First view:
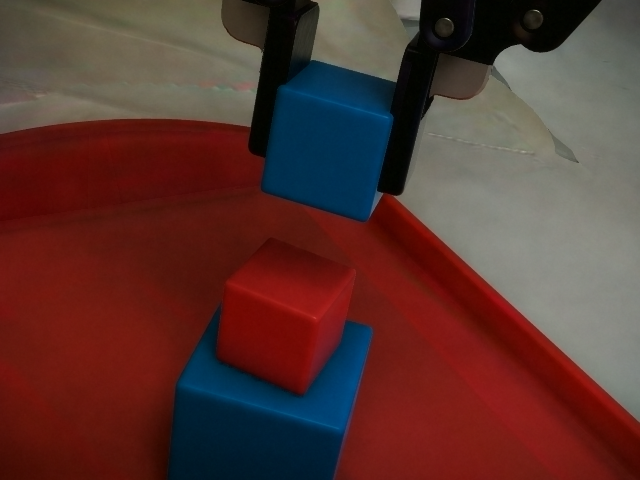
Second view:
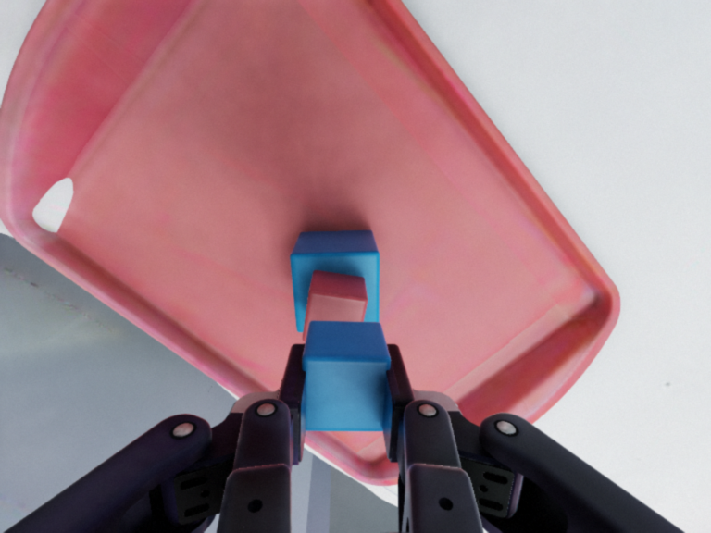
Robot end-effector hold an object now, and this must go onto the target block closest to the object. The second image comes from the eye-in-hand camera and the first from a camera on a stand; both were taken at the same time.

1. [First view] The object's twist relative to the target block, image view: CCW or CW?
CCW
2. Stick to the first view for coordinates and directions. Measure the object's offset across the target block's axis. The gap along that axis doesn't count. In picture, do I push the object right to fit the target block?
No
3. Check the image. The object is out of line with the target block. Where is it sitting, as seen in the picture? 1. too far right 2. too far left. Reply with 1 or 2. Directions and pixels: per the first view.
1
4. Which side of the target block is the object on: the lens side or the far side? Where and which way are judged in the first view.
the far side
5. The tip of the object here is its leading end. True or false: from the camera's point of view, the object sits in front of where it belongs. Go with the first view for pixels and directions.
False
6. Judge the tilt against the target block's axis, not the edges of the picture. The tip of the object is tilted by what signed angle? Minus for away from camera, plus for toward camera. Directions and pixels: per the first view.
+5°
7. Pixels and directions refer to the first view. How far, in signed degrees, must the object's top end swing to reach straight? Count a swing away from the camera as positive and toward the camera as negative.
-5°
